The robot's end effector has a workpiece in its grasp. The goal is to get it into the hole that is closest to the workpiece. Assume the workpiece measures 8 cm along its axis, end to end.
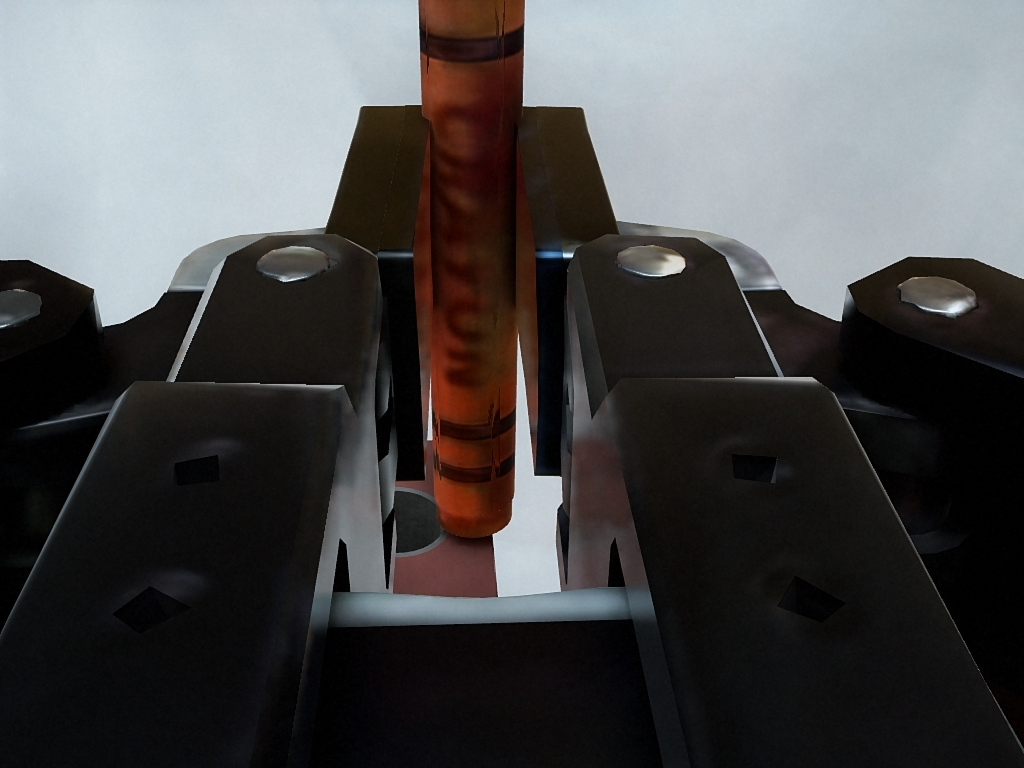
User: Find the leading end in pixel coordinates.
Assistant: (474, 519)
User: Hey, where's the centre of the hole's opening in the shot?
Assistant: (395, 521)
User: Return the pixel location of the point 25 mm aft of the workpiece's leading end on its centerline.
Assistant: (473, 357)
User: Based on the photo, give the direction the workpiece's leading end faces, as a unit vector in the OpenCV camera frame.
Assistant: [-0.01, 0.81, 0.58]
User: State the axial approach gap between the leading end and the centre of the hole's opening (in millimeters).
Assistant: 1 mm
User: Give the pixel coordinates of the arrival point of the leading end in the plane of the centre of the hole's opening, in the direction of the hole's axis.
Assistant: (474, 524)
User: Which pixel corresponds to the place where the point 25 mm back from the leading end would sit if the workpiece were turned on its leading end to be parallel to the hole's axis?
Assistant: (487, 374)
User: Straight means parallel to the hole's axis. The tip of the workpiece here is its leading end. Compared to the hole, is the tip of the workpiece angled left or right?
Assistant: Right.
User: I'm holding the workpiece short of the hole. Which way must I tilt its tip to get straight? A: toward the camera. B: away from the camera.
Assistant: B
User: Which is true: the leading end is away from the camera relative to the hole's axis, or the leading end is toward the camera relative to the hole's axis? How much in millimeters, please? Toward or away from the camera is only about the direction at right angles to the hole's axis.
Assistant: 0 mm
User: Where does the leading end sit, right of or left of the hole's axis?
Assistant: Right
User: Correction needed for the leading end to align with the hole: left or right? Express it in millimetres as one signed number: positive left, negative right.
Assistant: +10
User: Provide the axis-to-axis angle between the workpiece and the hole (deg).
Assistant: 8 degrees
